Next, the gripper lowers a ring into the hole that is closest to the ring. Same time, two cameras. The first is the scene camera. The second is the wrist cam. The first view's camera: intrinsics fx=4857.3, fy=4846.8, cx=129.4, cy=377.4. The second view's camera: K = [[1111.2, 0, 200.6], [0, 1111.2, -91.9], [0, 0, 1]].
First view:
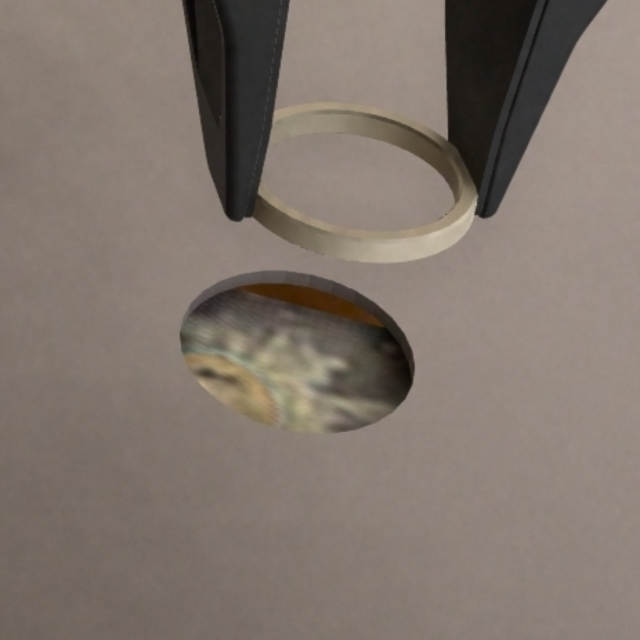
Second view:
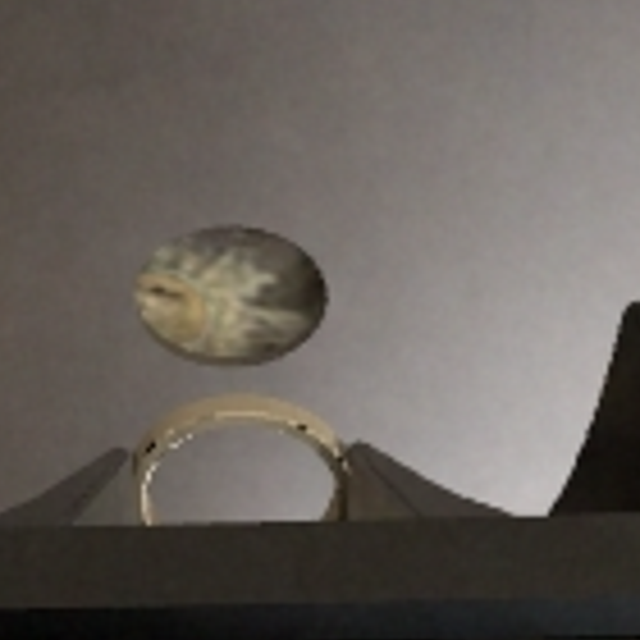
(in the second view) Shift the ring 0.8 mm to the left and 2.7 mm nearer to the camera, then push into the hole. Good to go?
No. Swing the ring's tail end 6° further from the camera, pivoting on its leading end. Then make that move, and guide it straight in.
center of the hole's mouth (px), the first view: (297, 350)
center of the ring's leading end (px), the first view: (352, 192)
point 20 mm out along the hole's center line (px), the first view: (327, 234)
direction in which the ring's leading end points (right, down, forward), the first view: [-0.14, 0.80, 0.59]
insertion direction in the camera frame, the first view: [-0.16, 0.73, 0.67]
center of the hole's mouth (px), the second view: (230, 299)
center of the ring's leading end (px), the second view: (240, 481)
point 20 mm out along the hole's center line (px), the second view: (232, 407)
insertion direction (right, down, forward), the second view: [0.01, -0.45, 0.89]
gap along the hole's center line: 29.4 mm
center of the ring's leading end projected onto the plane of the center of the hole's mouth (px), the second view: (236, 312)
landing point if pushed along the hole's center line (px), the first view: (308, 365)
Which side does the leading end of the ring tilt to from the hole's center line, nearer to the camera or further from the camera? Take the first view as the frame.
nearer
